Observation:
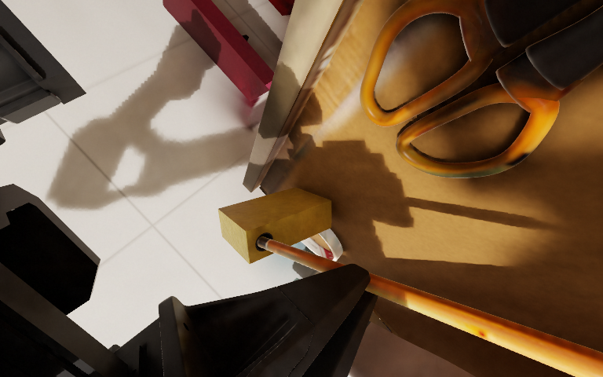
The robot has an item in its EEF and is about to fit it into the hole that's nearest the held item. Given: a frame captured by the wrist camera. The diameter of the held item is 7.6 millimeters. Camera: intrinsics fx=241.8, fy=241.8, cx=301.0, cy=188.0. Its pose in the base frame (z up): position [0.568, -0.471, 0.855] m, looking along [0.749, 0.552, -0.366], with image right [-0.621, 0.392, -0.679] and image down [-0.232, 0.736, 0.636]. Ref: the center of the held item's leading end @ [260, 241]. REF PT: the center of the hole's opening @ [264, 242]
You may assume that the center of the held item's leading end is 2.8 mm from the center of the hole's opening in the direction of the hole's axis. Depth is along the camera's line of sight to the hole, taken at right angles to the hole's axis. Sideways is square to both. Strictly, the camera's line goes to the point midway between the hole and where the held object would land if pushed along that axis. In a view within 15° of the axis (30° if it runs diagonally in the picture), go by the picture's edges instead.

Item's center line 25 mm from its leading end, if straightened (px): [279, 256]
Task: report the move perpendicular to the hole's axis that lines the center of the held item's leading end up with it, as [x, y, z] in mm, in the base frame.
[0.0, 5.4, -2.3]
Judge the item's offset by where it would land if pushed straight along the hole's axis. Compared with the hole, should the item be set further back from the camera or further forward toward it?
Further back
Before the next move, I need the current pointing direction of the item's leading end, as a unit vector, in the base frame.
[0.98, 0.13, 0.15]
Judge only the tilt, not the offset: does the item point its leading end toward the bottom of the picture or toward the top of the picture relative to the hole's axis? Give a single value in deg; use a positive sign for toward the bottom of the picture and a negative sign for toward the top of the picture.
10
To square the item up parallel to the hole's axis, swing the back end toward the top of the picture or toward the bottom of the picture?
Down
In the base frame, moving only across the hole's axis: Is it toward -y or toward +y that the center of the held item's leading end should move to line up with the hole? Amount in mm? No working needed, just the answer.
5 mm +y
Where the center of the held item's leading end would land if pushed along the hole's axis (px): [258, 239]
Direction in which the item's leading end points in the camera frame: [-0.66, -0.04, 0.75]
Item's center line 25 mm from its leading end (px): [281, 249]
